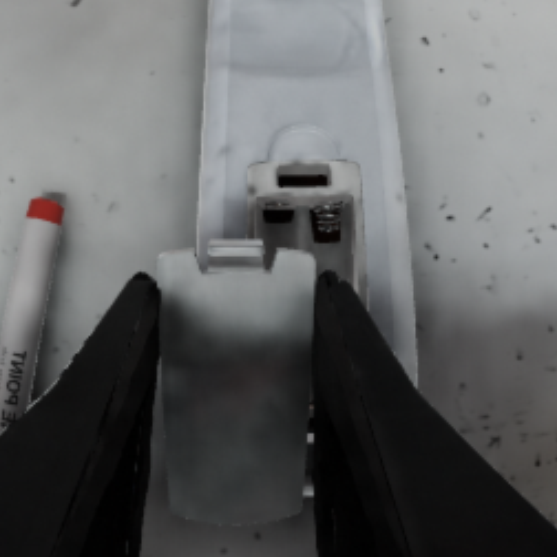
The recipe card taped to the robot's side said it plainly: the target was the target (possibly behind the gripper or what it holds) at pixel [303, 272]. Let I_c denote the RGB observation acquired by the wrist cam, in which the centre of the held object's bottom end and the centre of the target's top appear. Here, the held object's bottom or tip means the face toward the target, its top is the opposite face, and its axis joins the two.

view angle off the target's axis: 9 deg

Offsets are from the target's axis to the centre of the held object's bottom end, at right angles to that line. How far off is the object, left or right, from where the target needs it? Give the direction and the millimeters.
13.4 mm left
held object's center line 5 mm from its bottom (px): x=235, y=253
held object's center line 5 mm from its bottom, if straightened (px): x=234, y=237
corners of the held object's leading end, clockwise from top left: x=209, y=237, x=261, y=237, x=261, y=248, x=209, y=249
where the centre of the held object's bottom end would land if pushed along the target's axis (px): x=238, y=264
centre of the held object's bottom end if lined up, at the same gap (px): x=314, y=252

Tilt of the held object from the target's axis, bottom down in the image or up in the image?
up

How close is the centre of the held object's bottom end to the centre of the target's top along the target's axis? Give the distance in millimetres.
Can't tell exactly when looking along the axis: about 19 to 33 mm. A look from the side would help.

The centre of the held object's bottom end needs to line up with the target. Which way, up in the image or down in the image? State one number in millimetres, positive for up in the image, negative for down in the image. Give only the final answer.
-1.9

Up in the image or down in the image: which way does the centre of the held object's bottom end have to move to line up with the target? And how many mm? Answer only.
down, 1.9 mm
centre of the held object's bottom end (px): x=235, y=243
